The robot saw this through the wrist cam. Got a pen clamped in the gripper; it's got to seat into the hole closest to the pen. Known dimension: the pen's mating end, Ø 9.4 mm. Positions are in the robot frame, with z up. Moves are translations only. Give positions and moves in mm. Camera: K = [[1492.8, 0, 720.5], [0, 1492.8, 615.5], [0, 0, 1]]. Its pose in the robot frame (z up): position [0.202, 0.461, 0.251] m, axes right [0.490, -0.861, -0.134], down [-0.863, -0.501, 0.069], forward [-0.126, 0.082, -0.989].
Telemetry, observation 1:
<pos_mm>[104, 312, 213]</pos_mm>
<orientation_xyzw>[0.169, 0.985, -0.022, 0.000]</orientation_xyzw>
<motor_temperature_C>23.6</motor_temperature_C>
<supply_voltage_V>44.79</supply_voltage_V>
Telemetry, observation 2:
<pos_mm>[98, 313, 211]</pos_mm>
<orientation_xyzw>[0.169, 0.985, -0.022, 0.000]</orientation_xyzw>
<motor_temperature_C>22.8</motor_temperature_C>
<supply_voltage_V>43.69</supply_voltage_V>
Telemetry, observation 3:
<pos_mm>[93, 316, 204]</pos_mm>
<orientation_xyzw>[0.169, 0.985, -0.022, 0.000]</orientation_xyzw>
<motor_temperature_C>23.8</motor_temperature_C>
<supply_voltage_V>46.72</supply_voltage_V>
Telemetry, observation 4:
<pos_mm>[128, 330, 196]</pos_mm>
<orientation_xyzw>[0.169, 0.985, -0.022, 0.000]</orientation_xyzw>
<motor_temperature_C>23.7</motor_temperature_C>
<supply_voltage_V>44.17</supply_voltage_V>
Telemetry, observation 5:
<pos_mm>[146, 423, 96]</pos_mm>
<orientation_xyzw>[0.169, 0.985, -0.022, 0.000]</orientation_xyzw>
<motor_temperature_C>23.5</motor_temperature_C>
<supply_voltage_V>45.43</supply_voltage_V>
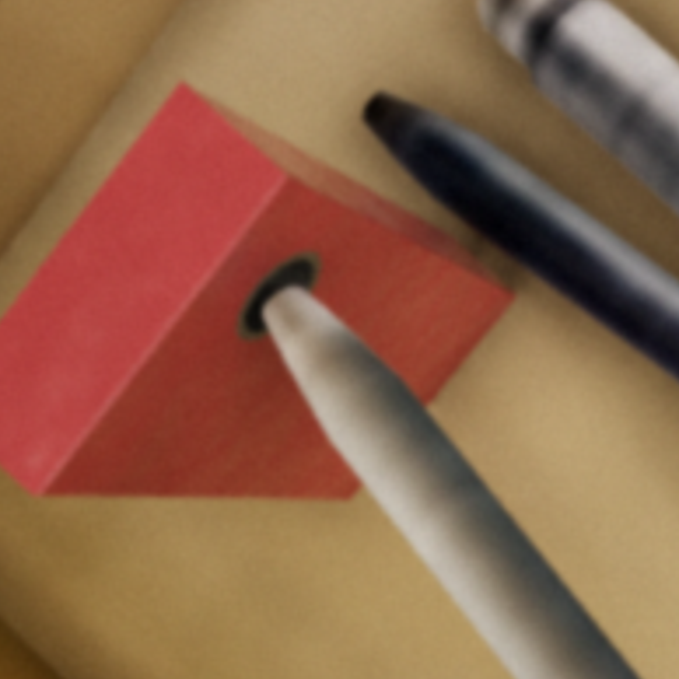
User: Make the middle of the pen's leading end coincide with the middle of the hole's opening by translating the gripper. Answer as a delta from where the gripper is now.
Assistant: [0, 3, -4]
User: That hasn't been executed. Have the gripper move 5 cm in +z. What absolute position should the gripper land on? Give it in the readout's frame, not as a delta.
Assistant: [146, 423, 146]
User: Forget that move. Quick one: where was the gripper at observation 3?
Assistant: [93, 316, 204]
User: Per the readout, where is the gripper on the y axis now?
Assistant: 423 mm
